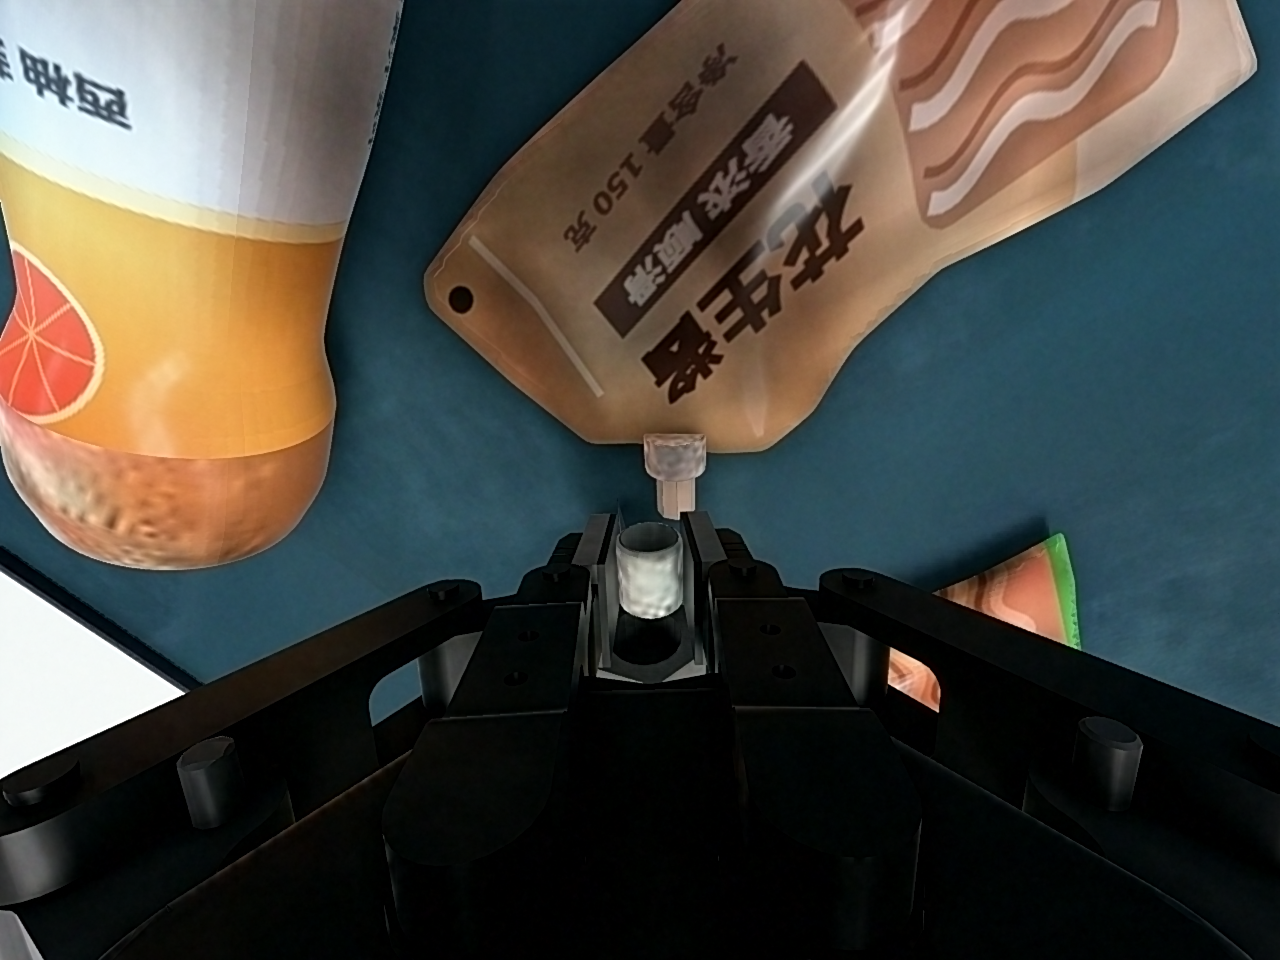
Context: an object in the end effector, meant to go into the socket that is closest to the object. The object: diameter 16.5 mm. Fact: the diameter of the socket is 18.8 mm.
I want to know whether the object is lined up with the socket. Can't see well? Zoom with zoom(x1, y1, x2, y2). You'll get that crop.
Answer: zoom(570, 520, 790, 740)
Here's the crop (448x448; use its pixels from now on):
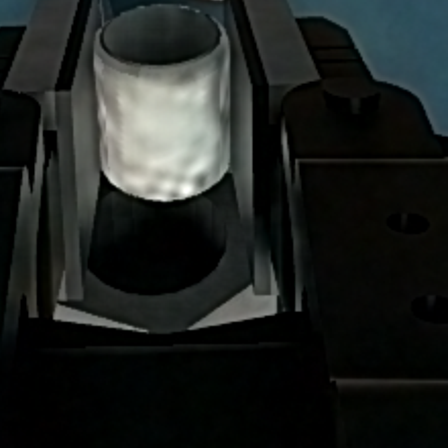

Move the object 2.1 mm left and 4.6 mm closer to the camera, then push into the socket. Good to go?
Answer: Not yet. Swing the object's tail end 5 degrees closer to the camera, pivoting on its leading end. Then make that move, and guide it straight in.

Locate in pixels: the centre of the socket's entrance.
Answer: x=152, y=235

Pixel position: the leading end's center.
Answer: x=165, y=164

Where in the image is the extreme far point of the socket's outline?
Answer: x=150, y=181

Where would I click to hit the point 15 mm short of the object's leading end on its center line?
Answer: x=161, y=64

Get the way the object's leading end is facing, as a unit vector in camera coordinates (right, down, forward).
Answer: [0.04, 0.90, 0.43]

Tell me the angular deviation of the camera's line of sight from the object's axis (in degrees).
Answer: 52 degrees

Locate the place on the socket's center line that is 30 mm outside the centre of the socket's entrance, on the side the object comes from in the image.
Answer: x=141, y=45

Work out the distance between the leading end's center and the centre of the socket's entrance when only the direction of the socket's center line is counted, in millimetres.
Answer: 7.6 mm

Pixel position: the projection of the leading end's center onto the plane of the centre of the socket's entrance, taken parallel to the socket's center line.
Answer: x=167, y=207

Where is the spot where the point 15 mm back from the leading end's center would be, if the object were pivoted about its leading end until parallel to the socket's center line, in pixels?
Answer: x=161, y=71
